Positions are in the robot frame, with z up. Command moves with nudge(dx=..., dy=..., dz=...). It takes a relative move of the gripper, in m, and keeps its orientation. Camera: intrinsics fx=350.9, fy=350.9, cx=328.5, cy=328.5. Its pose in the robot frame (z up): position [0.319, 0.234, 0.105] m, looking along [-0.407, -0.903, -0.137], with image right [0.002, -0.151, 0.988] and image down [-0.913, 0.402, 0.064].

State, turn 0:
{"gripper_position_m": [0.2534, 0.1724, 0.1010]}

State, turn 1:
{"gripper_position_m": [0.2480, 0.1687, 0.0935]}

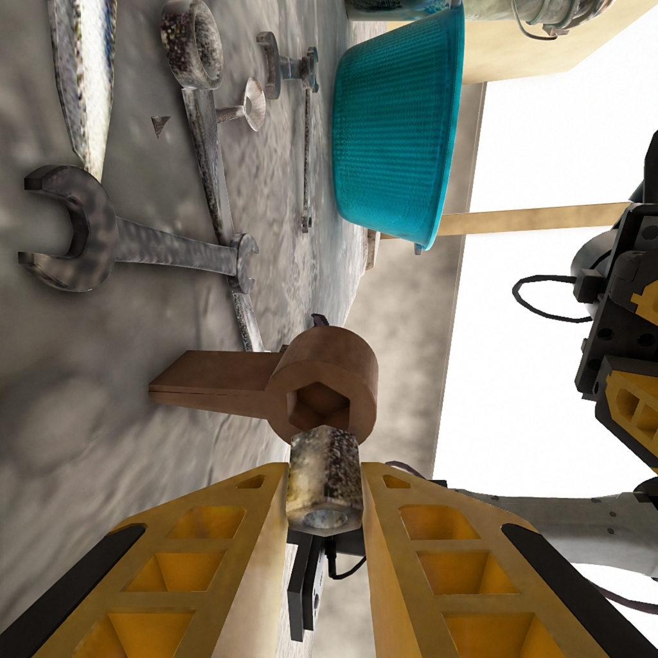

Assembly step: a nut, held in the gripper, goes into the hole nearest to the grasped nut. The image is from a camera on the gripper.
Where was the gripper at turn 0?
[0.2534, 0.1724, 0.1010]
